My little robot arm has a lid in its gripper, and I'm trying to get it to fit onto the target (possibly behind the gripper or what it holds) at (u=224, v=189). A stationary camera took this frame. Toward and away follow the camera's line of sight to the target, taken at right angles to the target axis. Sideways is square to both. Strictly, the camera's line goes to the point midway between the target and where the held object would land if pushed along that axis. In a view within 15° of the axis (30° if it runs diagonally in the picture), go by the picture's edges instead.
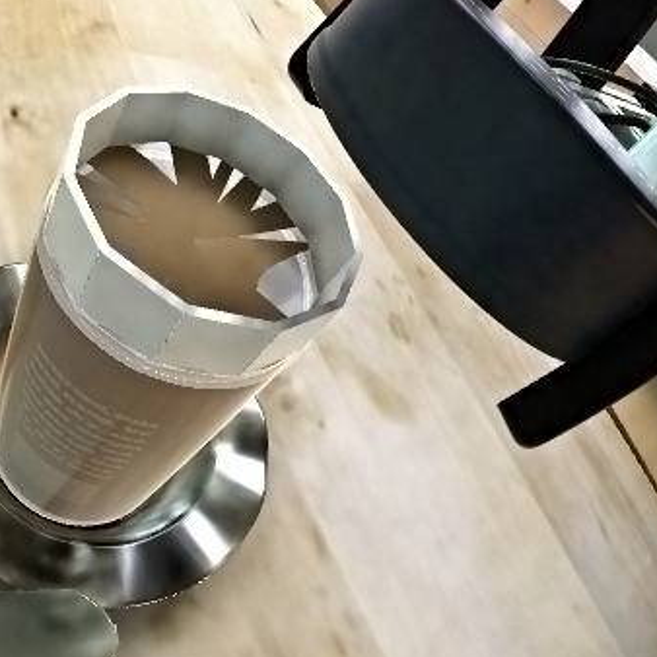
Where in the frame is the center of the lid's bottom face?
(471, 185)

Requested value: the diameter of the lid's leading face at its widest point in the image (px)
425 px

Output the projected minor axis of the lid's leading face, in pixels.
122 px

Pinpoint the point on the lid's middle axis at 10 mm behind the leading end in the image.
(530, 129)

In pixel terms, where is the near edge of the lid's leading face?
(459, 290)

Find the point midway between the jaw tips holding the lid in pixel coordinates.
(404, 255)

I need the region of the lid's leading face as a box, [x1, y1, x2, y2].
[306, 38, 603, 366]

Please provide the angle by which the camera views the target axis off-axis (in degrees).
51°

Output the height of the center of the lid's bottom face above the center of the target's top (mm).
22 mm

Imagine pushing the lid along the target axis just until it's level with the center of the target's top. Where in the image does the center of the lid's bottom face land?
(373, 291)

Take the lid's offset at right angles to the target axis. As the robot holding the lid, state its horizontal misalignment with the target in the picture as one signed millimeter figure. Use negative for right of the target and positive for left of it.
-25 mm

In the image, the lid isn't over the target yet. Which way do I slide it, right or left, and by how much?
Left, 25 mm

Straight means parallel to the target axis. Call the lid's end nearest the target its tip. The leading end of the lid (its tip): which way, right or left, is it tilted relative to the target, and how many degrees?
Left, 7°

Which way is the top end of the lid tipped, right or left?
It's tipped right.

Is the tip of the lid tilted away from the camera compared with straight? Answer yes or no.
no

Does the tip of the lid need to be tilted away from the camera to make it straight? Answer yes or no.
yes
